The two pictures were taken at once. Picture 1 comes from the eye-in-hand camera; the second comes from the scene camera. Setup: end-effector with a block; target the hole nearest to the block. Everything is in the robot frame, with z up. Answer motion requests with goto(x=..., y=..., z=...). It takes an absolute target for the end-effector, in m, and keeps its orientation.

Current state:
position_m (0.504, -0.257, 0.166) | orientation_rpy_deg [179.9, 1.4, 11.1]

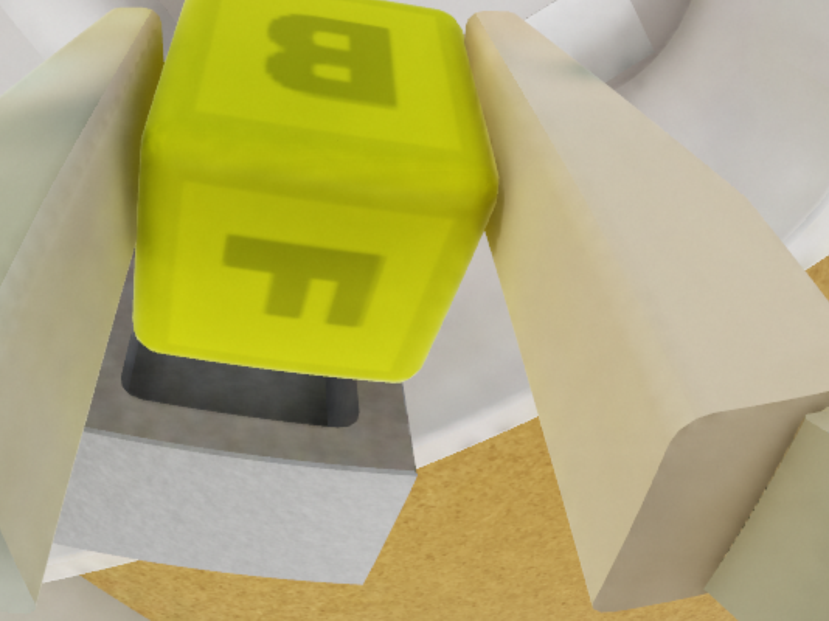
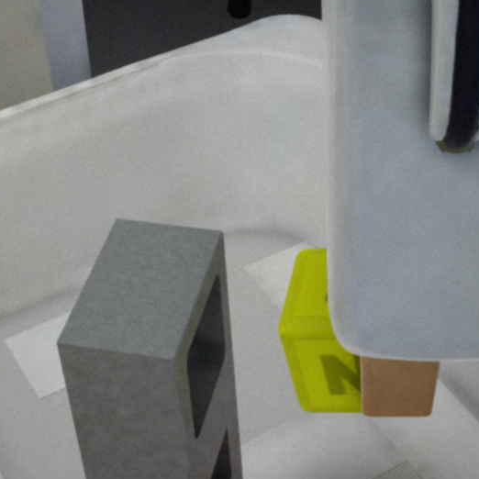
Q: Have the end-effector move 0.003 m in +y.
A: goto(x=0.504, y=-0.254, z=0.166)

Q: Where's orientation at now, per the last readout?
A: [179.9, 1.4, 11.1]
